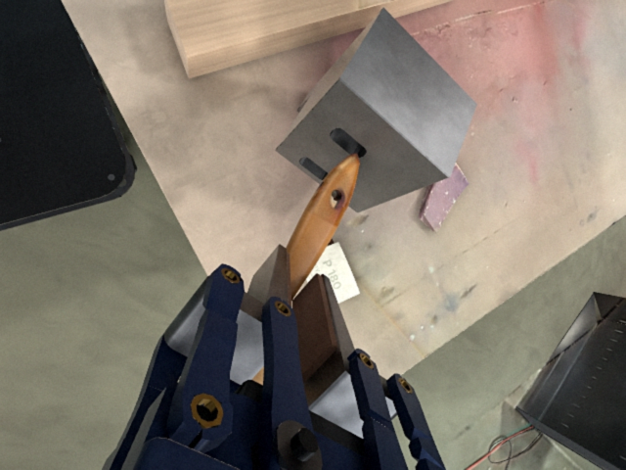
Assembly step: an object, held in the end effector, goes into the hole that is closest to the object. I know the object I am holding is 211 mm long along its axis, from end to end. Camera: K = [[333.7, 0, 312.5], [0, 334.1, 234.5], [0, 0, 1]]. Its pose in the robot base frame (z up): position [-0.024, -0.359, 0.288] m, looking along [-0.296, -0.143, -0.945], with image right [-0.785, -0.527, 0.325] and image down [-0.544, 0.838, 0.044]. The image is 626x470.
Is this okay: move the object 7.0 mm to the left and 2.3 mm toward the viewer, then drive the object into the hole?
Yes. It's already straight, so go ahead.
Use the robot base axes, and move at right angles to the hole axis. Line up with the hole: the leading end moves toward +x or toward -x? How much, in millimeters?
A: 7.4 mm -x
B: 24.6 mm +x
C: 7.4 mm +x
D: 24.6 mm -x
C
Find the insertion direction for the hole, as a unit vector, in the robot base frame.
[0.00, -0.97, -0.24]
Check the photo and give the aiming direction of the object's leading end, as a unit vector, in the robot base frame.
[0.00, -0.98, -0.22]
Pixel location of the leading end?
(355, 154)
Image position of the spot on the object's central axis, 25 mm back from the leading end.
(337, 187)
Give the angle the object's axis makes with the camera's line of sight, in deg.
55
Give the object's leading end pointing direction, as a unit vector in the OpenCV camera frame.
[0.45, -0.83, 0.35]
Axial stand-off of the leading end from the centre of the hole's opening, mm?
2.4 mm
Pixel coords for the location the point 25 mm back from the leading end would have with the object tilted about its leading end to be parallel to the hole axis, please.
(338, 187)
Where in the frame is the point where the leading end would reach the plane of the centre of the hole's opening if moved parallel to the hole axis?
(357, 151)
